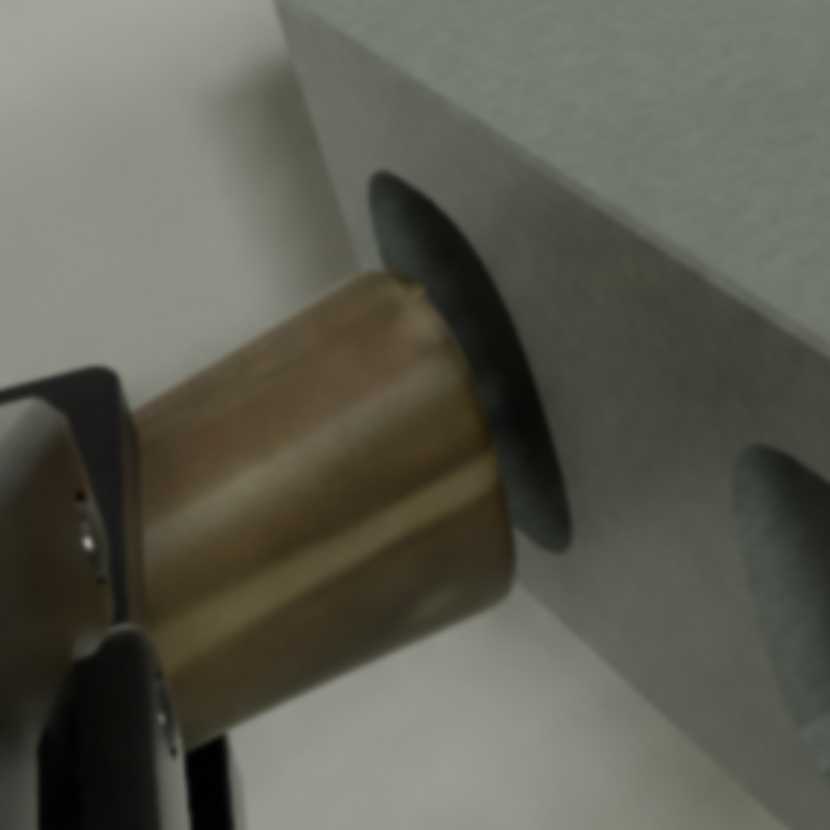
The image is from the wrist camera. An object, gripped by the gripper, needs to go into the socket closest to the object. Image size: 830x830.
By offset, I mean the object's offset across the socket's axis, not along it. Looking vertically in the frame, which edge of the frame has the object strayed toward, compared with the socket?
The bottom edge

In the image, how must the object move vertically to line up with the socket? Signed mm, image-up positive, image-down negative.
+4.1 mm

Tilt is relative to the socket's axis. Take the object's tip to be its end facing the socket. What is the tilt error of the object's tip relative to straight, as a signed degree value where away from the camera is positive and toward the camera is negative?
+3°

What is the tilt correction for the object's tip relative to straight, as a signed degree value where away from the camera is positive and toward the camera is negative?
-3°

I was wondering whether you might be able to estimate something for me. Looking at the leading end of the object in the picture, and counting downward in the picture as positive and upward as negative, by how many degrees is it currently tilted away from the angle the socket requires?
+3°

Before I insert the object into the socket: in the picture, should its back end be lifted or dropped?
Dropped

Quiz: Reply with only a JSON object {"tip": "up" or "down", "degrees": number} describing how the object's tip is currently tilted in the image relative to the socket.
{"tip": "down", "degrees": 3}
